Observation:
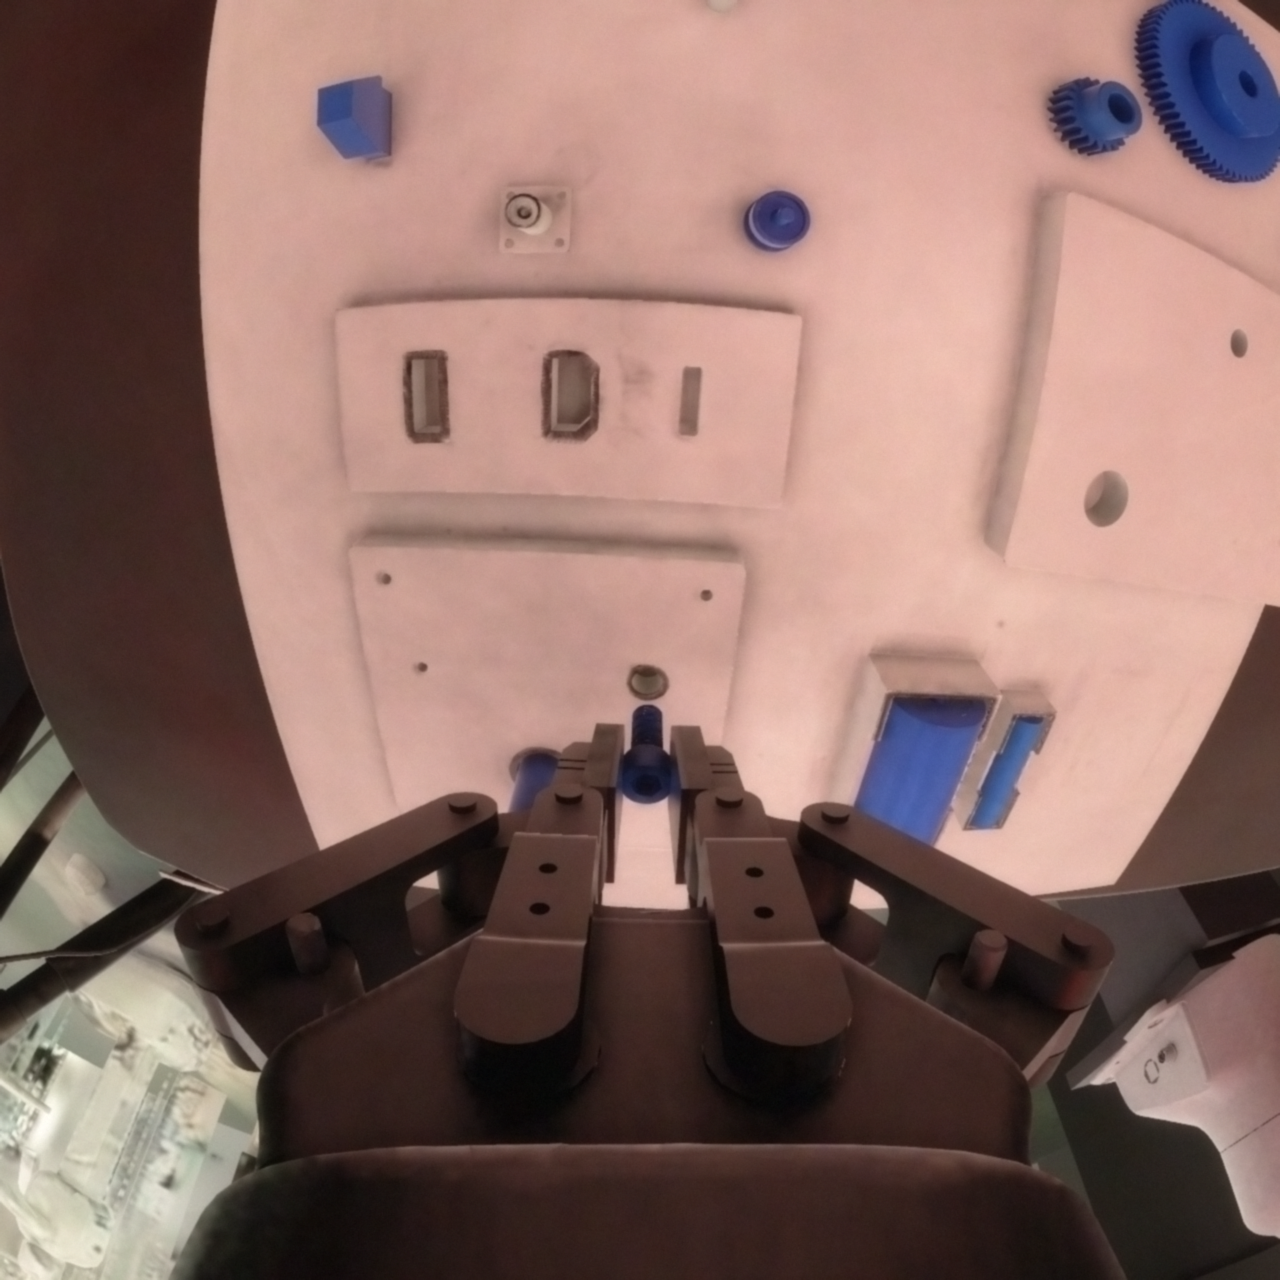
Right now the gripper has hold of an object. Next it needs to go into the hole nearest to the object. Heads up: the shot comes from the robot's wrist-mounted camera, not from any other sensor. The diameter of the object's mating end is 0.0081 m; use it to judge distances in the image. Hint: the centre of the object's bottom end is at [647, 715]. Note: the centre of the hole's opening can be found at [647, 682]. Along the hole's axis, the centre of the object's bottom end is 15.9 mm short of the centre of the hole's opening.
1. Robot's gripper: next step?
It's lined up and straight, so slide it straight in.

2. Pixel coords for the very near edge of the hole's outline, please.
[647, 669]

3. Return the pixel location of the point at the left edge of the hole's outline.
[631, 682]

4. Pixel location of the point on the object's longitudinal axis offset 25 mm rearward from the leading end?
[646, 777]

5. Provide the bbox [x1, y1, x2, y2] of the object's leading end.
[632, 703, 662, 727]

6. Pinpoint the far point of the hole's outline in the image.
[646, 695]

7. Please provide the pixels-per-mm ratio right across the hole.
3.4

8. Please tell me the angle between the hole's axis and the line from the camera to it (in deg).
33°

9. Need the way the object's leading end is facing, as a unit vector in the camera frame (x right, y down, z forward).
[0.02, -0.49, 0.87]

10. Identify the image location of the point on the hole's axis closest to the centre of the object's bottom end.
[645, 715]

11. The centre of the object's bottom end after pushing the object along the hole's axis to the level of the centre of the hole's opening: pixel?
[648, 683]
